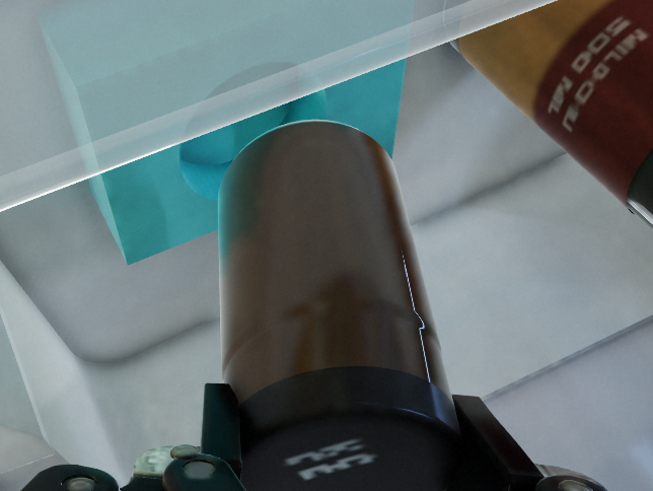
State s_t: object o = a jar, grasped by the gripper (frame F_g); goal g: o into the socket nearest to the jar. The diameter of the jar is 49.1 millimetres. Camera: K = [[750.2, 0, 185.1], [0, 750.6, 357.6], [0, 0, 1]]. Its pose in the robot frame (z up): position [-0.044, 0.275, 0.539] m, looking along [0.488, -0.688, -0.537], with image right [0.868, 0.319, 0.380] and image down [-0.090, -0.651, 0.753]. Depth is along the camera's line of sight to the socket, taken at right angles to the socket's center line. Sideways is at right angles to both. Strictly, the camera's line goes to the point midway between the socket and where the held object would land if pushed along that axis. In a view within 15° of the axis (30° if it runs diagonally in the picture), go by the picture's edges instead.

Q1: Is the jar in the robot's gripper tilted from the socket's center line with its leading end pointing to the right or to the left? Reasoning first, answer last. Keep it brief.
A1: Leading end at (305,187)
50 mm back along its center line: (323,322)
If it were straight, that would be at (400,316)
The difference has a component of 64.3 px to the left
At about 4.23 px/mm, that's 64.3 / 4.23 = 15.2 mm
Its tail end leans asin(15.2 / 50) = 18° that way, so its leading end points to the right
Answer: Right
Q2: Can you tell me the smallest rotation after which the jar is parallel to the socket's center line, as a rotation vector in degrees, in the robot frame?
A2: [-5, 23, 0]
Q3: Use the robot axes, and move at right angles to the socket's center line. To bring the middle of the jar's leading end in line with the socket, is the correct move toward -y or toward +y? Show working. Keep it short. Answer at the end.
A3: Move to the right ≈ -3.1 mm, along [0.61, 0.79, 0.00]
Move further from the camera ≈ 3.3 mm, along [0.79, -0.61, 0.00]
y: -3.1 × 0.79 + 3.3 × -0.61 = -4.5 mm
Answer: -y
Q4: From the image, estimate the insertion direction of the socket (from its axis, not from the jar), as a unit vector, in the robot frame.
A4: [0.00, 0.00, -1.00]
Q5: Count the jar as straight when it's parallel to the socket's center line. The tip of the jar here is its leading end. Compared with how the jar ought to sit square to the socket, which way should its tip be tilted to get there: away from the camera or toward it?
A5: Toward it
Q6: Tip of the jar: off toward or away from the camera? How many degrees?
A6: Away, 15°
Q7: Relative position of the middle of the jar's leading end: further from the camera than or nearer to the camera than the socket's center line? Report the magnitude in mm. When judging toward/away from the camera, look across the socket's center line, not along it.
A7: 3.3 mm nearer
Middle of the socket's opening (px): (254,136)
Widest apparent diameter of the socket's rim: 168 px
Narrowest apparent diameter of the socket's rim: 114 px
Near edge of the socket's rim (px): (217,86)
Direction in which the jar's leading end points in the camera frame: [0.01, -0.78, 0.62]
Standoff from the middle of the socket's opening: 30.6 mm
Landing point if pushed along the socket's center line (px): (258,123)
